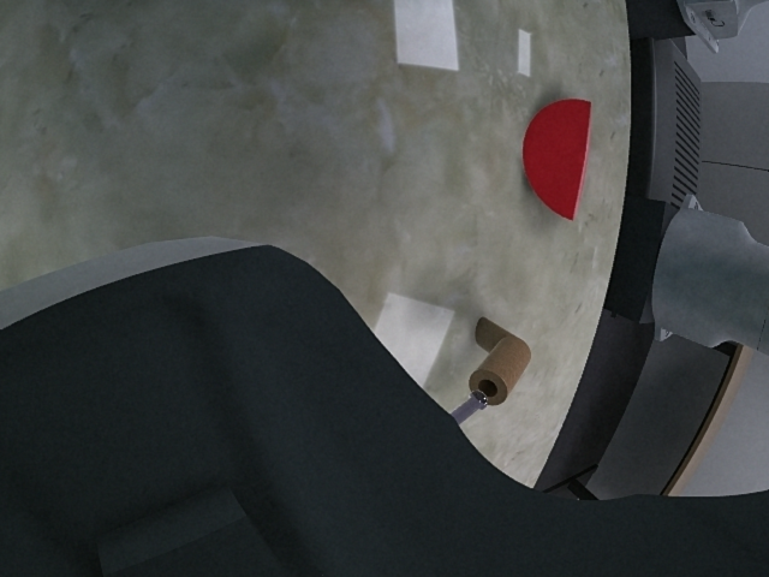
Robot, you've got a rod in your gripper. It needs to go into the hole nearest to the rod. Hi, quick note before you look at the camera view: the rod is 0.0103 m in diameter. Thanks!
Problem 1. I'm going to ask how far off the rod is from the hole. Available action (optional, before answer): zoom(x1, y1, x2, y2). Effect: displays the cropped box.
zoom(410, 330, 540, 460)
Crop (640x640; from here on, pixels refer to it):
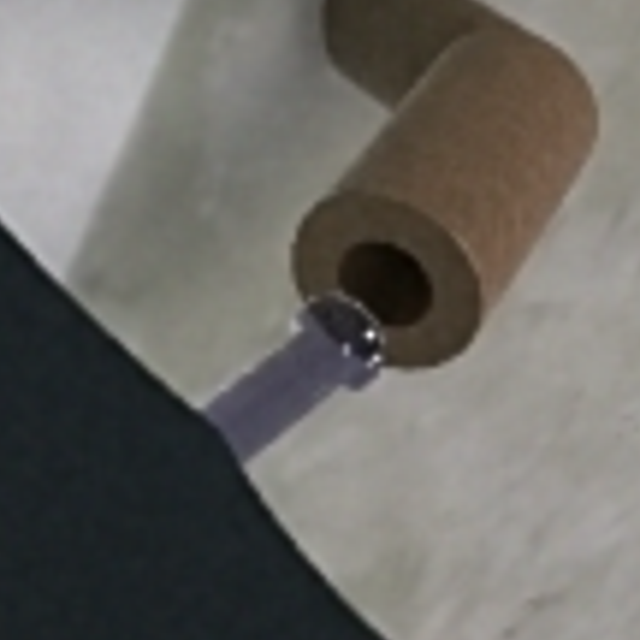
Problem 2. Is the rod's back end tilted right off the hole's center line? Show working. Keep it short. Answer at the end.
Leading end at (348, 334)
10 mm back along its center line: (286, 385)
If it were straight, that would be at (302, 394)
The difference has a component of 17.9 px left
At about 10.47 px/mm, that's 17.9 / 10.47 = 1.7 mm
Its back end leans asin(1.7 / 10) = 10° that way, so its leading end points right
Final answer: no
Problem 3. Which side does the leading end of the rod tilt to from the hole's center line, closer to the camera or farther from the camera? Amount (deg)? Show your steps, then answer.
Leading end at (348, 334)
10 mm back along its center line: (286, 385)
If it were straight, that would be at (302, 394)
The difference has a component of 4.3 px farther from the camera
At about 7.34 px/mm, that's 4.3 / 7.34 = 0.6 mm
Its back end leans asin(0.6 / 10) = 3° that way, so its leading end points closer to the camera
Final answer: closer, 3°
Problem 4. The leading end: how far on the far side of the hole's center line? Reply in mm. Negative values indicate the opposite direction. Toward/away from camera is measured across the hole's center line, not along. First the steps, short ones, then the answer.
Leading end at (348, 334), hole at (385, 285)
Gap along the axis ≈ 11.9 mm
Pushed straight in, it lands at (398, 269)
Its miss has a component of 20.1 px closer to the camera
Scale that way ≈ 7.25 px/mm
Offset = 20.1 / 7.25 = 2.8 mm
Final answer: -2.8
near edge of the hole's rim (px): (409, 252)
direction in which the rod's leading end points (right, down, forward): [0.76, -0.27, 0.59]
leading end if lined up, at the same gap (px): (335, 349)
